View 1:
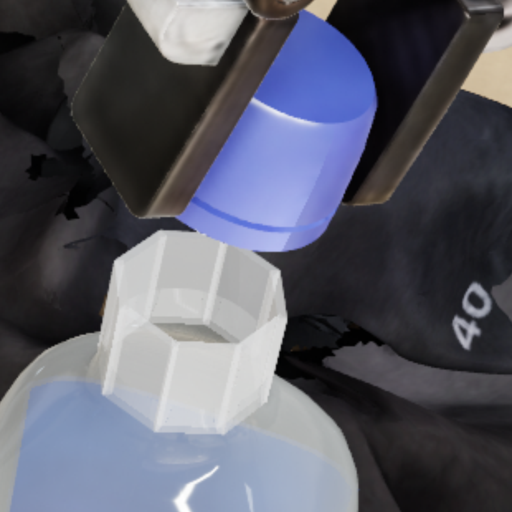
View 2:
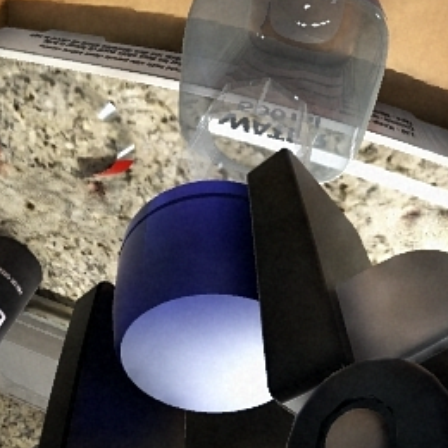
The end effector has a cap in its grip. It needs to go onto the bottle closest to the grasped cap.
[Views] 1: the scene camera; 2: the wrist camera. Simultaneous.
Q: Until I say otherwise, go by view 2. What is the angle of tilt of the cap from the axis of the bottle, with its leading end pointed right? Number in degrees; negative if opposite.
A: -12
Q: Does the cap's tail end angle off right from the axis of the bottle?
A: Yes
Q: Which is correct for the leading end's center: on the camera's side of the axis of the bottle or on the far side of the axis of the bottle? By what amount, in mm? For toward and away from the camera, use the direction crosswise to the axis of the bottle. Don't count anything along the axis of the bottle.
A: Far side, 3.6 mm
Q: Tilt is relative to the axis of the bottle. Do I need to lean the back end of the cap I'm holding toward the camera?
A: No.
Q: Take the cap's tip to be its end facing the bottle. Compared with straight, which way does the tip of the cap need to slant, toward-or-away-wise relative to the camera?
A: Toward the camera
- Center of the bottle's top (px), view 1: (201, 289)
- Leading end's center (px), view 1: (225, 174)
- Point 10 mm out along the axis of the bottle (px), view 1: (212, 238)
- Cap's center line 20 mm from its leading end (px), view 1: (285, 67)
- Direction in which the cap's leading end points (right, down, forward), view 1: [-0.42, 0.71, 0.57]
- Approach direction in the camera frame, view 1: [-0.19, 0.74, 0.65]
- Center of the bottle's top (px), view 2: (245, 165)
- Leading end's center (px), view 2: (214, 260)
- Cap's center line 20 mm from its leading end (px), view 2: (213, 354)
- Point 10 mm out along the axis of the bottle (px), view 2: (235, 192)
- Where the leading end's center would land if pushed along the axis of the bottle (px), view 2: (244, 179)
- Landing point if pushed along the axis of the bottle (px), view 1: (195, 306)
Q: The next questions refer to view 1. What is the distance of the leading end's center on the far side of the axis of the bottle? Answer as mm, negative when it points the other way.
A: -3.7
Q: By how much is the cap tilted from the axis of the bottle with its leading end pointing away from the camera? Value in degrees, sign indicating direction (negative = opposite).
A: -4
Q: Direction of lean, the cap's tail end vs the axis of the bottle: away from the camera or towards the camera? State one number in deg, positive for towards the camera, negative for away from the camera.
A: -4
